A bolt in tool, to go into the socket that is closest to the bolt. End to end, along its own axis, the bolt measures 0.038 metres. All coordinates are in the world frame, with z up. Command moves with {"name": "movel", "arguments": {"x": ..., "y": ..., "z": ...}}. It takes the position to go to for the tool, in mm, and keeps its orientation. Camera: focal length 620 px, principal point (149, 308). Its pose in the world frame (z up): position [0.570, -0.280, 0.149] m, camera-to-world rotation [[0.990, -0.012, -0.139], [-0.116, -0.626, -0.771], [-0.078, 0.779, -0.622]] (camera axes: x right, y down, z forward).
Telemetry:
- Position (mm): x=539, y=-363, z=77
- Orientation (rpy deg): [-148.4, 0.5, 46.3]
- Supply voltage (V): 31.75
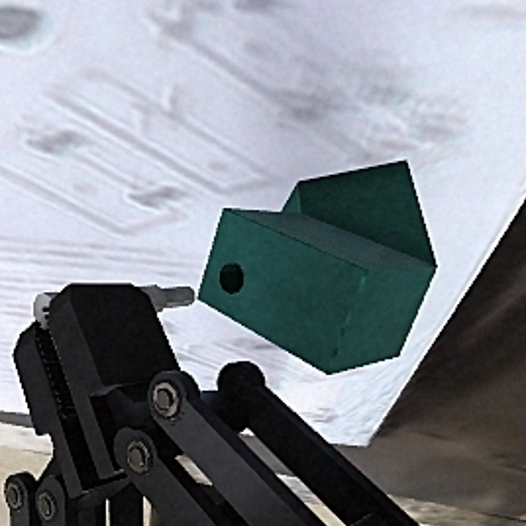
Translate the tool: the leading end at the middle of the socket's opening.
{"name": "movel", "arguments": {"x": 548, "y": -372, "z": 64}}
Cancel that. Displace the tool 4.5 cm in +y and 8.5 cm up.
{"name": "movel", "arguments": {"x": 539, "y": -318, "z": 162}}
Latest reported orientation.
[-148.4, 0.5, 46.3]
